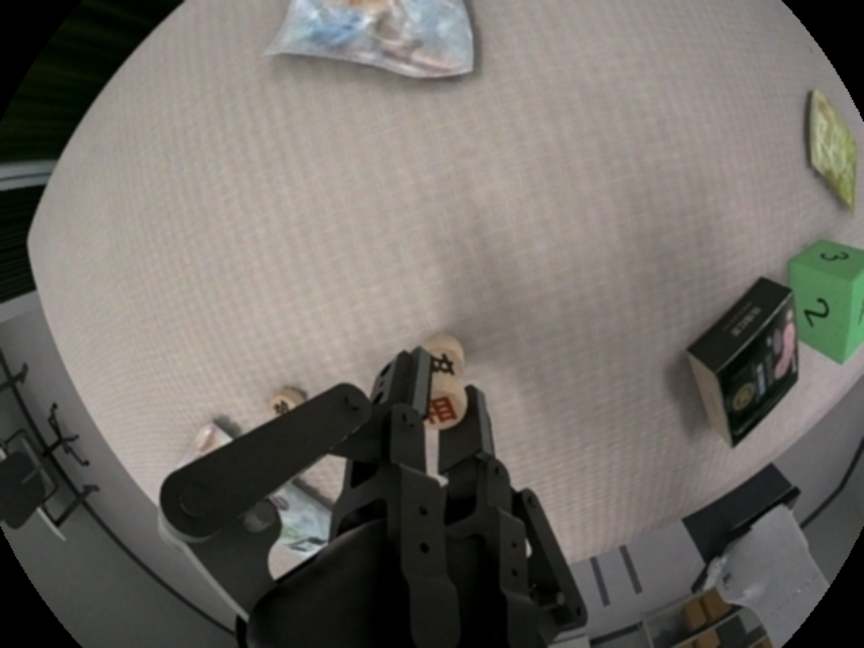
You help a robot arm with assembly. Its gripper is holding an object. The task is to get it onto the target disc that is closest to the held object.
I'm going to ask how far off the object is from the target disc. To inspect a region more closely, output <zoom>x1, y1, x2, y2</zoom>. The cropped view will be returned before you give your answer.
<zoom>390, 290, 540, 440</zoom>
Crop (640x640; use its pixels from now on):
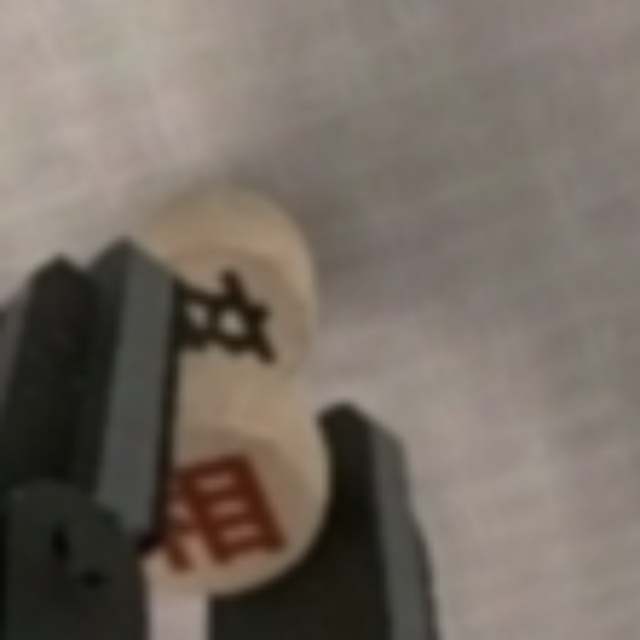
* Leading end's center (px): (199, 438)
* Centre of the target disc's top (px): (214, 330)
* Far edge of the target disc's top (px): (206, 414)
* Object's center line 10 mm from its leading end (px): (195, 510)
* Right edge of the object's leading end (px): (319, 446)
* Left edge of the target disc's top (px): (116, 322)
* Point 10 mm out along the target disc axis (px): (211, 371)
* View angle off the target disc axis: 27.2 deg
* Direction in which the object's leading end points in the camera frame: [0.05, -0.49, 0.87]
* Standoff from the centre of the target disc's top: 31.6 mm
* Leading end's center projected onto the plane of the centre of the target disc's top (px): (212, 297)
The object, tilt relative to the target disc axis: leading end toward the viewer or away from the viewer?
Toward
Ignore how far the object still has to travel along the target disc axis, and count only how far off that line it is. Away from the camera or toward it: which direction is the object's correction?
Away from the camera.
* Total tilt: 10.0 deg
